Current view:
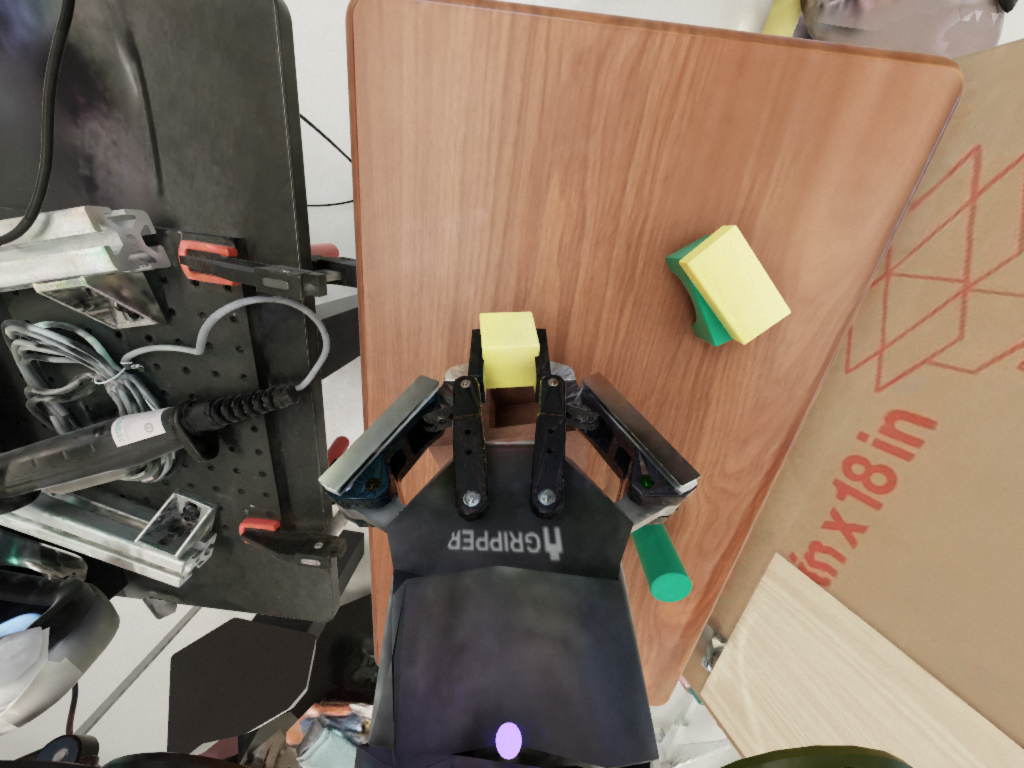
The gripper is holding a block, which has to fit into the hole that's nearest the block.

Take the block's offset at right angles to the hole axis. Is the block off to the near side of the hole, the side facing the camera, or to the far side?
far

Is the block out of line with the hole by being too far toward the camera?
No

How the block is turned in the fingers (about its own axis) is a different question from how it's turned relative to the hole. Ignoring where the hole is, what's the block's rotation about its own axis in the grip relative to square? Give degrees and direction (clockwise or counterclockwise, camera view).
5° counterclockwise

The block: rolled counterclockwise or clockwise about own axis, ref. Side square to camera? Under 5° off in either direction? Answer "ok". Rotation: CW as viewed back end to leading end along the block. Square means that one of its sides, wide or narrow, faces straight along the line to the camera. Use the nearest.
Counterclockwise

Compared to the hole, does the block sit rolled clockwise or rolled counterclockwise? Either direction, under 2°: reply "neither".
Counterclockwise

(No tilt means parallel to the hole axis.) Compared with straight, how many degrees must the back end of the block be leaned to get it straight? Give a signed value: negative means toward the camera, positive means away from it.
+4°

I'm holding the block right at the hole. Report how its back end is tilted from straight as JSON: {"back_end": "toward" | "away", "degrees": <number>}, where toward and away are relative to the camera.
{"back_end": "toward", "degrees": 4}

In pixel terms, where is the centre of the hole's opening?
(514, 404)

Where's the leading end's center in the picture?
(508, 369)

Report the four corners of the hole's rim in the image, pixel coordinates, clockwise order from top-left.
(490, 389), (539, 382), (543, 422), (488, 428)

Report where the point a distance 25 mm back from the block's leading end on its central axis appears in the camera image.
(509, 334)

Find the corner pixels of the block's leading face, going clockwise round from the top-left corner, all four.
(482, 353), (529, 351), (536, 387), (484, 389)

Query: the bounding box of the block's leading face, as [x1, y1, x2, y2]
[482, 351, 536, 389]

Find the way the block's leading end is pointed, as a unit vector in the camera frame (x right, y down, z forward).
[-0.03, 0.69, 0.72]

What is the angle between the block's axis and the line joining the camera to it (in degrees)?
46°

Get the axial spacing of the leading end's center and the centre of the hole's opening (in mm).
22.4 mm

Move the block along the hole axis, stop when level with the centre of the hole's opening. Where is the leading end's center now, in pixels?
(514, 396)
